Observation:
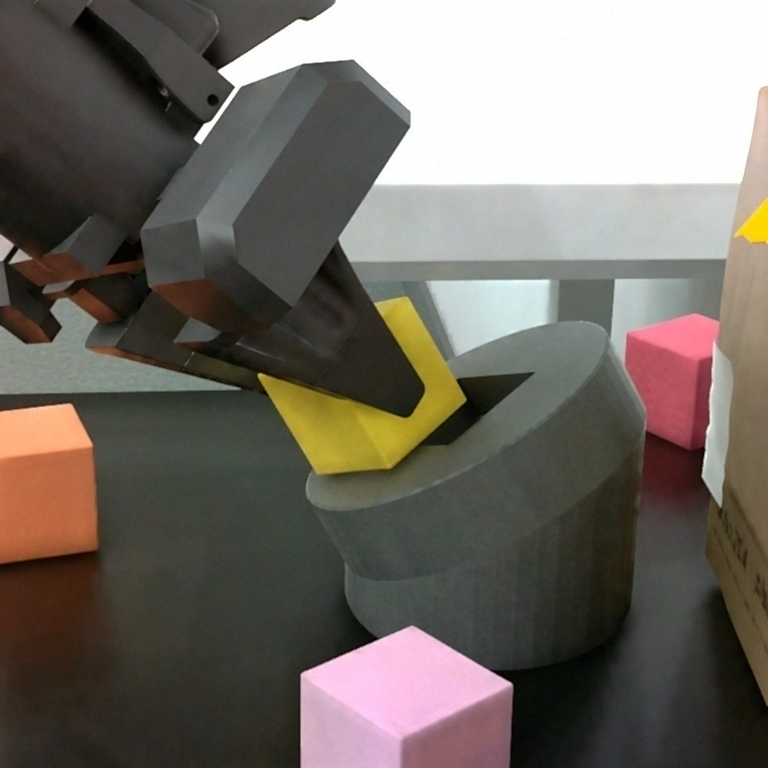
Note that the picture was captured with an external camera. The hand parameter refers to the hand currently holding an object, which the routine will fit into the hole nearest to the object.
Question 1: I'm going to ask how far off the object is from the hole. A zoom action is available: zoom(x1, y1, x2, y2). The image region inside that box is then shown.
zoom(190, 240, 650, 700)
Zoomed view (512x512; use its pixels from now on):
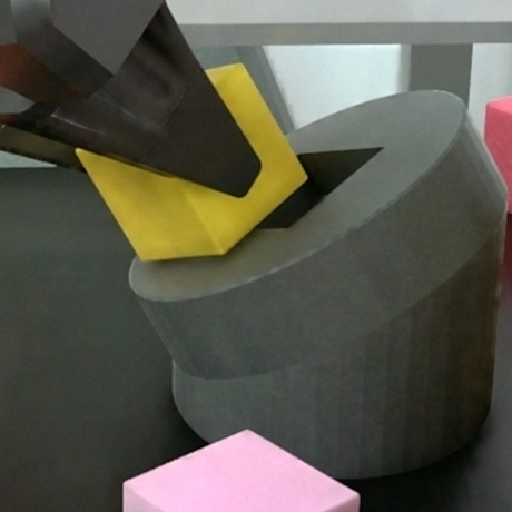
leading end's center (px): (225, 221)
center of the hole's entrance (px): (293, 189)
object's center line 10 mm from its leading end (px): (206, 189)
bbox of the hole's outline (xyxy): [203, 146, 386, 230]
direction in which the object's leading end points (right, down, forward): [0.49, 0.83, 0.27]
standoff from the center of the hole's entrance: 1.0 mm
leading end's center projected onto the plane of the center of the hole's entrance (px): (227, 225)

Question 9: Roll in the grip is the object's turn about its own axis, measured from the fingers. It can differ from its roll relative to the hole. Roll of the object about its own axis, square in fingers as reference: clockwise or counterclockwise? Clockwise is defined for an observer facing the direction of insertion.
counterclockwise

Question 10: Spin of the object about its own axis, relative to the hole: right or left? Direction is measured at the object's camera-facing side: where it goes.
right

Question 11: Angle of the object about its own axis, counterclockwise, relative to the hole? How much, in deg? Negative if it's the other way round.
5

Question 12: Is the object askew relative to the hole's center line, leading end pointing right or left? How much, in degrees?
right, 1 deg

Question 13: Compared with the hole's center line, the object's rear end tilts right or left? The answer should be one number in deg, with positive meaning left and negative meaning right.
1
